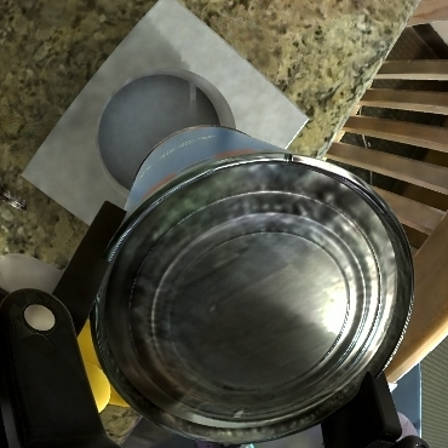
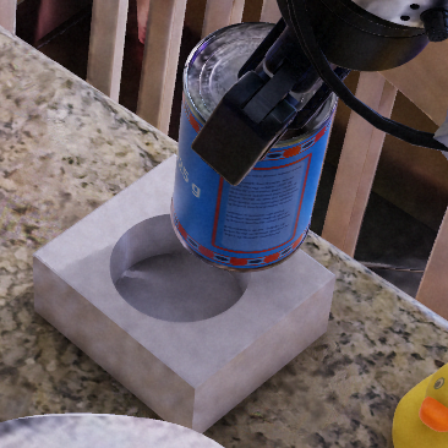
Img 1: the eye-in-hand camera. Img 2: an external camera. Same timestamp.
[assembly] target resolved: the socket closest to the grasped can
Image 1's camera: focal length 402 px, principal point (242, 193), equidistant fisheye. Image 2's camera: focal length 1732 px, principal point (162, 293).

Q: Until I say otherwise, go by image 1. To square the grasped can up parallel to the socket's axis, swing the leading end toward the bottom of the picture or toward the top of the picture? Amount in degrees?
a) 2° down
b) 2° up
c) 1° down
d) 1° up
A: a
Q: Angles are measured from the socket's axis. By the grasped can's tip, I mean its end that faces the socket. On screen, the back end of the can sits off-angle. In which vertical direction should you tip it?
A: Up
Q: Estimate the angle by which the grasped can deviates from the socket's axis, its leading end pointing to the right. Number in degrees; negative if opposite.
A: 7
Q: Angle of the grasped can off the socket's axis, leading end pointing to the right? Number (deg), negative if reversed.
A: 7
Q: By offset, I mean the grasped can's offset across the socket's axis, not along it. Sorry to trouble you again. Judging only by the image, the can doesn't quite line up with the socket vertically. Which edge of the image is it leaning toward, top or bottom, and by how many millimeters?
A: Bottom, 30 mm
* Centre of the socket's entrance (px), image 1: (167, 139)
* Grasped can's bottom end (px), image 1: (209, 204)
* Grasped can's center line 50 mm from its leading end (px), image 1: (224, 237)
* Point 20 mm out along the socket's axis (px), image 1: (172, 141)
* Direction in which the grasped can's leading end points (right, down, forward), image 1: [-0.19, -0.21, 0.96]
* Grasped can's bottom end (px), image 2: (240, 213)
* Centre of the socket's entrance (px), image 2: (180, 266)
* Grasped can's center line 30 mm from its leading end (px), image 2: (245, 180)
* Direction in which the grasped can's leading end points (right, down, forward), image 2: [-0.05, 0.52, 0.85]
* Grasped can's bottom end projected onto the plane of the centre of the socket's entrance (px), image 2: (236, 250)
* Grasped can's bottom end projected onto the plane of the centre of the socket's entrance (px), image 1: (196, 192)
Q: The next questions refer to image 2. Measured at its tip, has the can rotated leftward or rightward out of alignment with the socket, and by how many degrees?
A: Leftward, 2°
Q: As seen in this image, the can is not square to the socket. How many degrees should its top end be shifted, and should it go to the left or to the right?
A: 2 degrees, to the left
